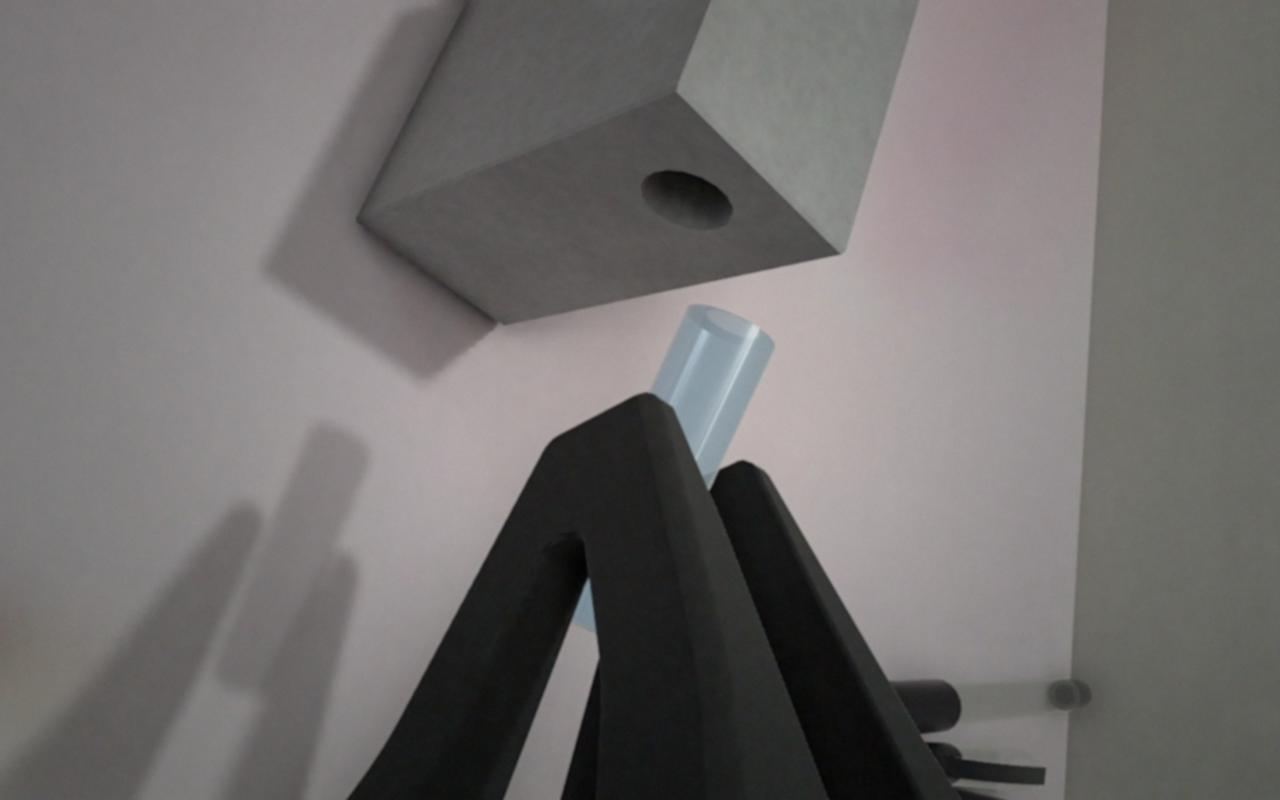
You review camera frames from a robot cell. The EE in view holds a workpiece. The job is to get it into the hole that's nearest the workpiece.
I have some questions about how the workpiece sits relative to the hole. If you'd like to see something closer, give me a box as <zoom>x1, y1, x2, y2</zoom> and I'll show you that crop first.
<zoom>600, 20, 1050, 470</zoom>
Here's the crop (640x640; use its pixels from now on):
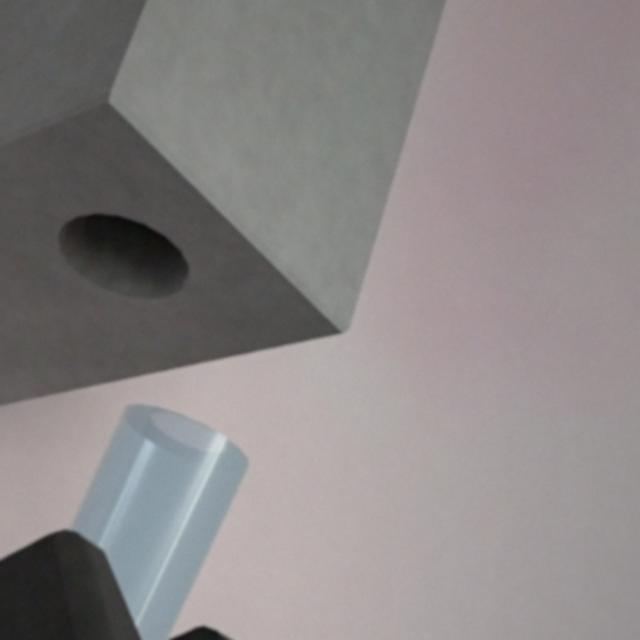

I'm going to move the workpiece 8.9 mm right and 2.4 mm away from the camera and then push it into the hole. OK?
Not yet. That move goes the wrong way. Tilt the workpiece's rear end 5.7° right and 10.1° toward the camera, pivoting on its leading end. Shift the workpiece 8.9 mm left and 2.4 mm away from the camera. Then slide it straight in.

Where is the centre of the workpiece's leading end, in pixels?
(188, 432)

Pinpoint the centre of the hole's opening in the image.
(123, 257)

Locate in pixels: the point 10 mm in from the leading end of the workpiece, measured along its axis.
(131, 555)

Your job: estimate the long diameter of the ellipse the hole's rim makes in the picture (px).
136 px

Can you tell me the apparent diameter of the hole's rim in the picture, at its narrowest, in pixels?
75 px

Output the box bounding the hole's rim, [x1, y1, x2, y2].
[58, 213, 189, 298]

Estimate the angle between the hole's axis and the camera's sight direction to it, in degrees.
57.5°

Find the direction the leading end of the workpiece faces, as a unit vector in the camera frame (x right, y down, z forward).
[0.42, -0.89, 0.20]

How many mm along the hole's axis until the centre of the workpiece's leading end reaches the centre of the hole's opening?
13.6 mm

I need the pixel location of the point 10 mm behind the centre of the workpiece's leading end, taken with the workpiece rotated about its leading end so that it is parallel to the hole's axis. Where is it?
(147, 554)

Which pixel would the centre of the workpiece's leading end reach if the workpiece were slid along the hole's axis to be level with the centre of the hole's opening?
(239, 279)
